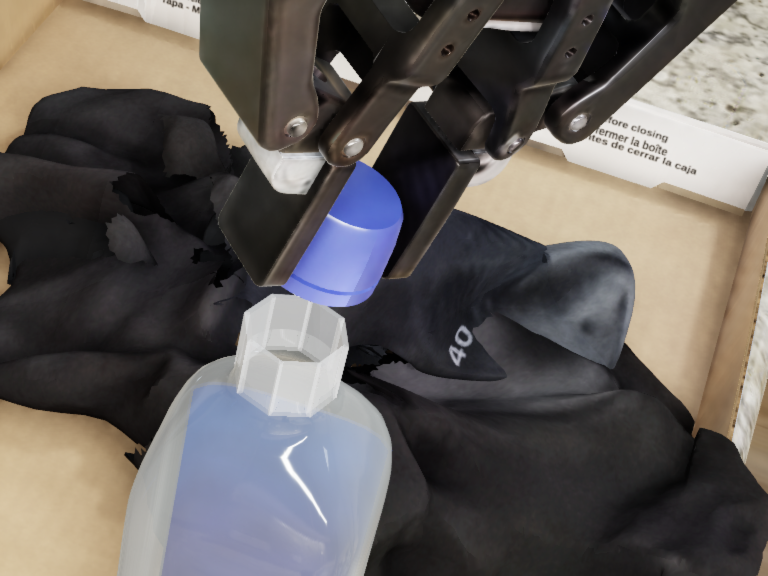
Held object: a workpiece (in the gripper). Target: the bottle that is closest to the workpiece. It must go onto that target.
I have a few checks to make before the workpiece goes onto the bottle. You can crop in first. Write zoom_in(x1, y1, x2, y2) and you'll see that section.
zoom_in(150, 160, 430, 440)
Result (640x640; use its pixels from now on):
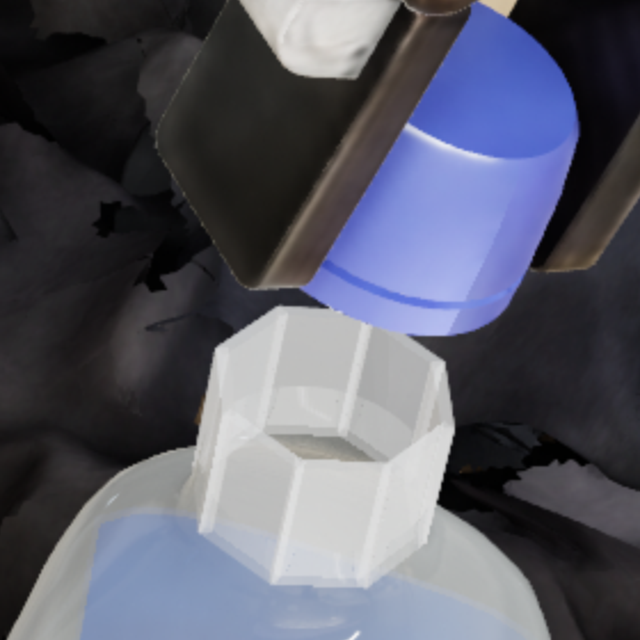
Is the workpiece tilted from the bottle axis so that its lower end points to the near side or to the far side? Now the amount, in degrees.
4 deg to the near side
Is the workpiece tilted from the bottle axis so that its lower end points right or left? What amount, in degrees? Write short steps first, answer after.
Lower end at (369, 229)
20 mm back along its center line: (452, 81)
If it were straight, that would be at (403, 74)
The difference has a component of 48.5 px right
At about 10.4 px/mm, that's 48.5 / 10.4 = 4.7 mm
Its back end leans asin(4.7 / 20) = 14° that way, so its lower end points left
Final answer: 14 deg left
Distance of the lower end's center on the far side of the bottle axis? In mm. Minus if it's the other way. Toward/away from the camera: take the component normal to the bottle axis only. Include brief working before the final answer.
Lower end at (369, 229), bottle at (335, 388)
Gap along the axis ≈ 25.1 mm
Pushed straight on, it lands at (328, 411)
Its miss has a component of 24.0 px to the near side
Scale that way ≈ 6.57 px/mm
Offset = 24.0 / 6.57 = 3.7 mm
Final answer: -3.7
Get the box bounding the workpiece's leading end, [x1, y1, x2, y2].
[222, 120, 512, 343]
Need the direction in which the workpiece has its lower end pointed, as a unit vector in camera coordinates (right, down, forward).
[-0.42, 0.71, 0.57]
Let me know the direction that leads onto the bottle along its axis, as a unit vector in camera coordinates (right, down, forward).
[-0.19, 0.74, 0.65]
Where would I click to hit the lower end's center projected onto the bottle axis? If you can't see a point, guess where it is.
(376, 206)
